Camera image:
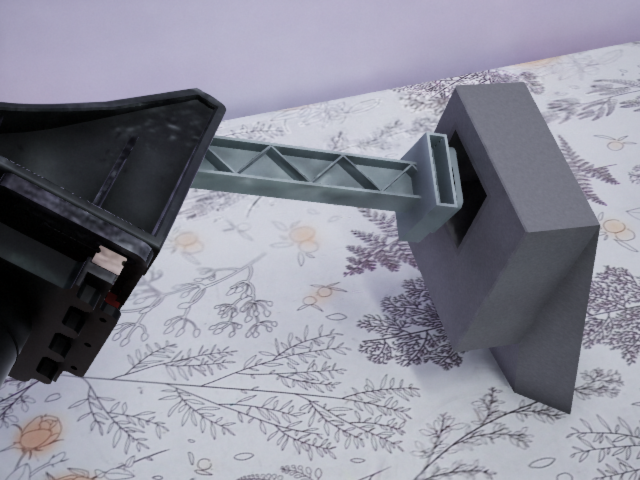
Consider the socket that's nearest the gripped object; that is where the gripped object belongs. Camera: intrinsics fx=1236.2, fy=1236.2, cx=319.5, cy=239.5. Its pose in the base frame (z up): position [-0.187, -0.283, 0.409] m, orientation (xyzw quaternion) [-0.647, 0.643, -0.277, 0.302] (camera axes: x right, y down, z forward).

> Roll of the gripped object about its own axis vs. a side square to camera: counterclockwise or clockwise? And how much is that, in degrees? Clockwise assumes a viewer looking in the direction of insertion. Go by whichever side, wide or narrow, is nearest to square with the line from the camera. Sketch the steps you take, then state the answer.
Across its leading end, its midline runs from (439, 160) to (448, 221)
Square to the camera, that would run from (447, 156) to (439, 224)
So it's rolled about 30° counterclockwise
=> 30° counterclockwise
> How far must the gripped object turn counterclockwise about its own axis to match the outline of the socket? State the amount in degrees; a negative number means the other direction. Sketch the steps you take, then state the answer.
Across its leading end, its midline runs from (439, 160) to (448, 221)
Matched to the socket, that would run from (435, 164) to (451, 217)
So it's rolled about 12° clockwise
=> 12
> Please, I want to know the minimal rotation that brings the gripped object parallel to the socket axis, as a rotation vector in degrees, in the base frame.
[-8, -4, 6]
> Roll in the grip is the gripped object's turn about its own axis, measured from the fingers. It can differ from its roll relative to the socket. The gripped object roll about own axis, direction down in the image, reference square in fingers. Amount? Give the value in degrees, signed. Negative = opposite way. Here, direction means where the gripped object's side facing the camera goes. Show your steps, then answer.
Across its leading end, its midline runs from (439, 160) to (448, 221)
Square in the fingers, that would run from (438, 161) to (448, 220)
So it's rolled about 2° down in the image
=> 2
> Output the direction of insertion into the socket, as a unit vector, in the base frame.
[0.36, -0.91, -0.21]
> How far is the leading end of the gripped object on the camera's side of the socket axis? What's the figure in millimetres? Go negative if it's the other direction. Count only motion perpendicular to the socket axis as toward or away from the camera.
0.1
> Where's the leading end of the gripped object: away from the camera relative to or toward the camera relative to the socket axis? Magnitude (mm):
0.1 mm toward
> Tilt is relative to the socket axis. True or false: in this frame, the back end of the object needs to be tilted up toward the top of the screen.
False
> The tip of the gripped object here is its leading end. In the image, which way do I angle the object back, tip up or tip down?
Tip up
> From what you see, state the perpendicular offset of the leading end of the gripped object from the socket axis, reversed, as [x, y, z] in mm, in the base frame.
[0.0, 0.0, -0.1]
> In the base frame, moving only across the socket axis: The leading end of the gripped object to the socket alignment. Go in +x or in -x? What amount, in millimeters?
0.0 mm
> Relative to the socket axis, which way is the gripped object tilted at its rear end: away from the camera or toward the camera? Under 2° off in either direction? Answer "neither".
neither
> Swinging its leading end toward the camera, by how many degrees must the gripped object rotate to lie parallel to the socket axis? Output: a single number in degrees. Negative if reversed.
1
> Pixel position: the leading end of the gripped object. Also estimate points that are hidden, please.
(443, 190)
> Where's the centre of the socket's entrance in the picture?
(456, 189)
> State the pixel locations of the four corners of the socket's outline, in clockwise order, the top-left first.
(455, 129), (487, 195), (457, 249), (428, 184)
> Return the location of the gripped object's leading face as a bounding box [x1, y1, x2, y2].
[423, 144, 464, 235]
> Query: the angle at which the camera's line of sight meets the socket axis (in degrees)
61
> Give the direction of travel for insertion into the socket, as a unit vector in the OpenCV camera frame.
[0.92, -0.09, 0.38]
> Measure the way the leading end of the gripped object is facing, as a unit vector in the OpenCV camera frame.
[0.91, 0.09, 0.39]
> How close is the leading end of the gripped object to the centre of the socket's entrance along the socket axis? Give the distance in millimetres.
5.8 mm
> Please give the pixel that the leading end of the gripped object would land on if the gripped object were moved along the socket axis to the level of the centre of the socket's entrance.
(456, 189)
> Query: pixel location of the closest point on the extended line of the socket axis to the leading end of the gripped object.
(443, 190)
